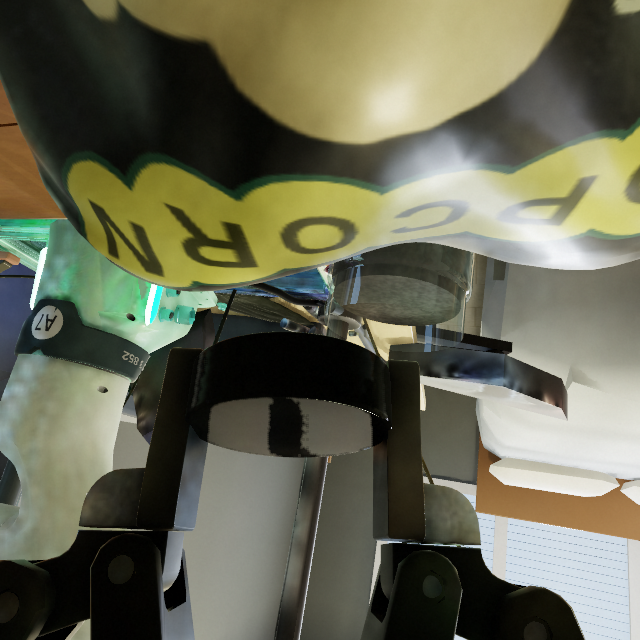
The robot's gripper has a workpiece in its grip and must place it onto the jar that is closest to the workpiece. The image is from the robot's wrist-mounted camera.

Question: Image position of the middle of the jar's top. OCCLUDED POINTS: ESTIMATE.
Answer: (395, 303)
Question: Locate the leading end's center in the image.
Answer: (292, 377)
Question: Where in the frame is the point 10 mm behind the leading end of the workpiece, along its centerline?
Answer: (290, 419)
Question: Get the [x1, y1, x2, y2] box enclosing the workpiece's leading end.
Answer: [193, 330, 389, 409]
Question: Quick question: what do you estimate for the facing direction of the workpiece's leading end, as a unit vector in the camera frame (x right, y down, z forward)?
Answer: [0.02, -0.87, 0.50]
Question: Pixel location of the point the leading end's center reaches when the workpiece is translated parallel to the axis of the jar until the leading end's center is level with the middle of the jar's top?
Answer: (316, 257)
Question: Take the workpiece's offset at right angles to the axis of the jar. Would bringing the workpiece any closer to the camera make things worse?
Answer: Yes
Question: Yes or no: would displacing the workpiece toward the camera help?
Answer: No
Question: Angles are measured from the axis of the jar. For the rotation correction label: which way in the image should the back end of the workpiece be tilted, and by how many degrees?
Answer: Left, 9°
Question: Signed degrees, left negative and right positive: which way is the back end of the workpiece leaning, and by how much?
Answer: +9°
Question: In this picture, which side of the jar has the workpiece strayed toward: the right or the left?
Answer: It has strayed toward the left.
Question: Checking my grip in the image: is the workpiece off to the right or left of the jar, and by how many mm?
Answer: Left, 23 mm
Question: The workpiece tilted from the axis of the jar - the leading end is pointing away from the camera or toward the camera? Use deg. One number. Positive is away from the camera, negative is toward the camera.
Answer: 11
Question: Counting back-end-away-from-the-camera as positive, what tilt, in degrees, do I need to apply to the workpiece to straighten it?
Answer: 11 degrees
